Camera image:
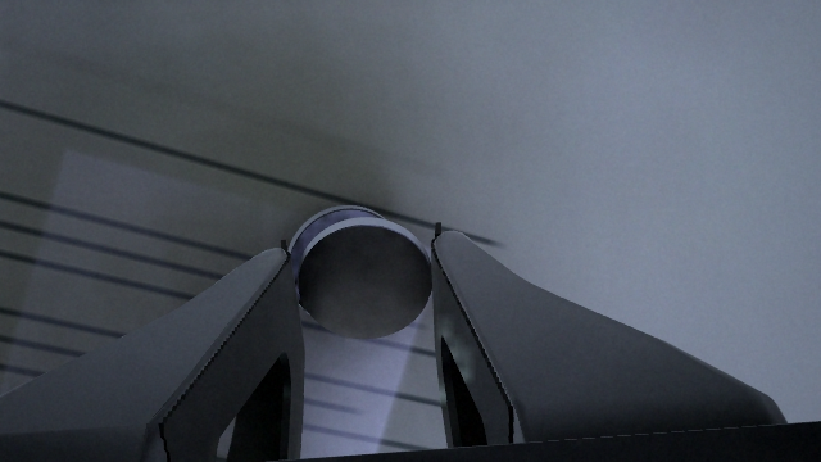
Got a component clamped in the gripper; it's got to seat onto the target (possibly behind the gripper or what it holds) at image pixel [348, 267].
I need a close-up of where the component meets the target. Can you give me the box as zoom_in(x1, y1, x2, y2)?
zoom_in(240, 150, 520, 430)
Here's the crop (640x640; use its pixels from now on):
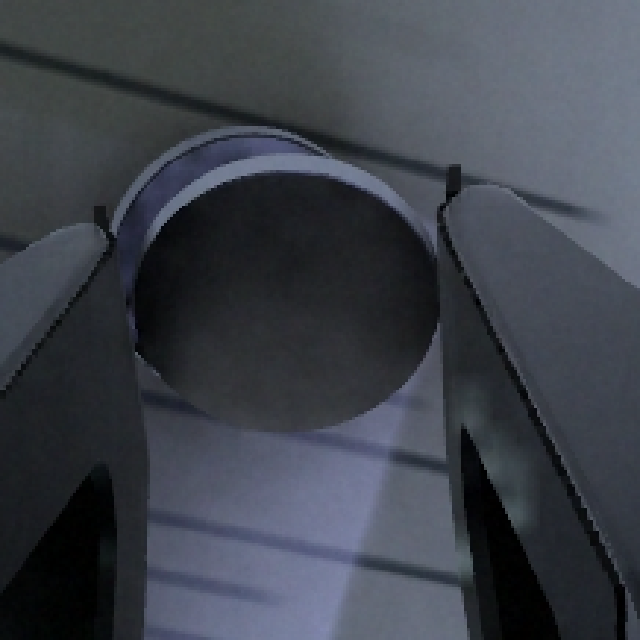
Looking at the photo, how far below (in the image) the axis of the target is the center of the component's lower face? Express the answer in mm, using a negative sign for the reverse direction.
-2.4
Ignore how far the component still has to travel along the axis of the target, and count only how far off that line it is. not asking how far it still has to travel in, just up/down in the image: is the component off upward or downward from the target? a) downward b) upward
b
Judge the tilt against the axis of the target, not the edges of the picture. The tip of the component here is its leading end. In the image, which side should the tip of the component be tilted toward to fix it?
Left
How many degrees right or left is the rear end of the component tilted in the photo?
12° left.
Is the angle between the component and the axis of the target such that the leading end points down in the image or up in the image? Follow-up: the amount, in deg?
Up, 15 deg
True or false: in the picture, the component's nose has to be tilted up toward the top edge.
False
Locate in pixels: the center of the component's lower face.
(286, 281)
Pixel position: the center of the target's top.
(247, 268)
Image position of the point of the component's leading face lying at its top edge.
(285, 146)
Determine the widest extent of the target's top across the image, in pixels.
283 px
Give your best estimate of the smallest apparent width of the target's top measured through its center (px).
263 px
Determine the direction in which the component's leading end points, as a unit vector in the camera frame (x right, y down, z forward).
[-0.06, -0.47, 0.88]
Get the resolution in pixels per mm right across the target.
13.9
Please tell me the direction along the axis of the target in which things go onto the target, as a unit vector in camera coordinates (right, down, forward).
[-0.27, -0.21, 0.94]
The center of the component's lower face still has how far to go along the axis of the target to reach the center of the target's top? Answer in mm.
12.3 mm
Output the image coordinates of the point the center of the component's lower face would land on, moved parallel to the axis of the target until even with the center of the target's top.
(247, 236)
